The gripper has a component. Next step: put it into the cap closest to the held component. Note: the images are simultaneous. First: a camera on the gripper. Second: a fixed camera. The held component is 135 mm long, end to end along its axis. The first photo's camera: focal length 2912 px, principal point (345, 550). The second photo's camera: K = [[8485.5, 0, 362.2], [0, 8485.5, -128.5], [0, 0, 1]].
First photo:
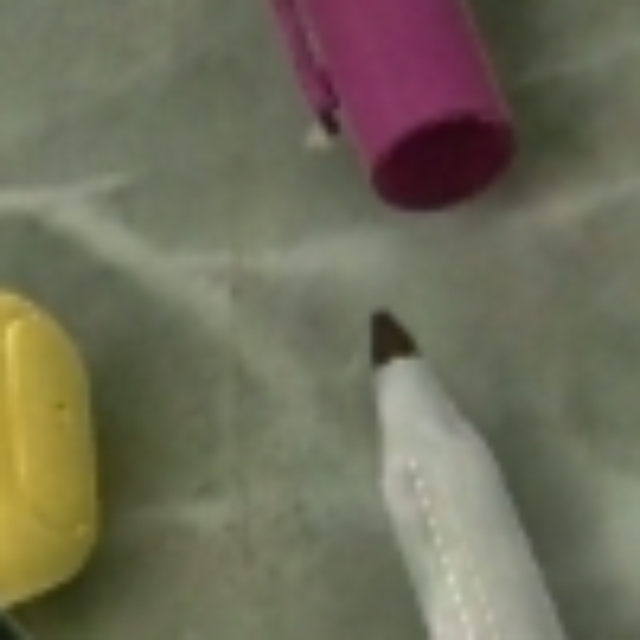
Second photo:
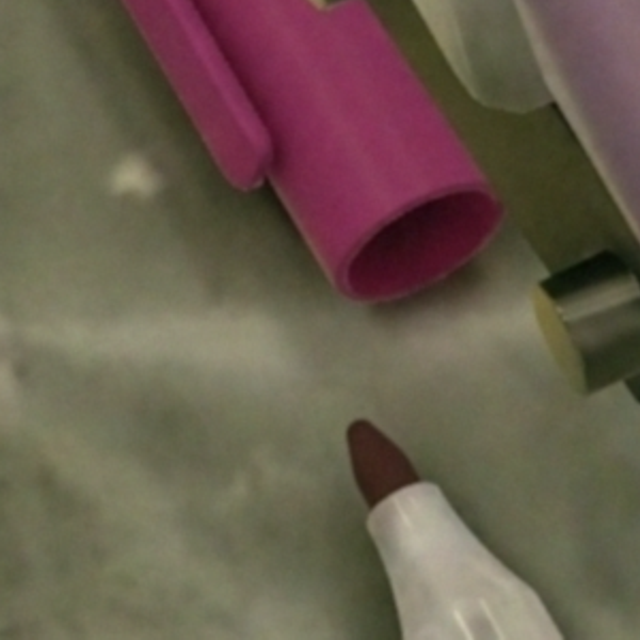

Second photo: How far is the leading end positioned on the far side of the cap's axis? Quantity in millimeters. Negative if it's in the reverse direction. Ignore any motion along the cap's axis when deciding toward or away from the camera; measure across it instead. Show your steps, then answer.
The second photo: leading end at (354, 422), cap at (422, 243)
The first photo: leading end at (379, 312), cap at (444, 163)
Let g be the gap along the axis, d the offset away from the second photo's camera, and s the offset to the right in the second photo
s ≈ -8.1 mm
In the second photo it looks 6.5 mm out along the axis: 0.91 g + 0.42 d = 6.5
In the first photo it looks -8.0 mm across the axis (right is positive): 0.52 d + 0.85 s = -8.0
Solving: g = 8.1 mm, d = -2.1 mm
Final answer: -2.1
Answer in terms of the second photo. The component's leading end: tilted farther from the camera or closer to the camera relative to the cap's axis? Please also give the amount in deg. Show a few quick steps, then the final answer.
If it were straight, the component would be seen about 66° from end-on
It's seen about 67° from end-on
Its rear end leans 67 - 66 = 1° farther from the camera, so its leading end points closer to the camera
Final answer: closer, 1°
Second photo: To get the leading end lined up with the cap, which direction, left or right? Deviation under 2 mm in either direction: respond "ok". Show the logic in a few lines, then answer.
Leading end at (354, 422), cap at (422, 243)
Gap along the axis ≈ 8.1 mm
Pushed straight in, it lands at (286, 304)
Its miss has a component of 148.0 px left
Scale that way ≈ 18.19 px/mm
Offset = 148.0 / 18.19 = 8.1 mm
Final answer: right
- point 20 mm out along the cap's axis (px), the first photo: (530, 385)
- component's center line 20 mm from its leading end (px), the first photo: (463, 545)
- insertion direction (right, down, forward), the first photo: [-0.27, -0.81, 0.52]
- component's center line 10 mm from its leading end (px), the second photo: (439, 571)
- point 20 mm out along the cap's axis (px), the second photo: (592, 533)
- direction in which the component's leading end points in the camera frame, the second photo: [-0.46, -0.77, 0.44]
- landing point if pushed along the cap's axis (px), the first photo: (347, 224)
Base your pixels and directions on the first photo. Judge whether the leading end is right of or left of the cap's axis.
left
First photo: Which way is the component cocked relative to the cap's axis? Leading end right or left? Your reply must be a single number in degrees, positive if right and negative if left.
0
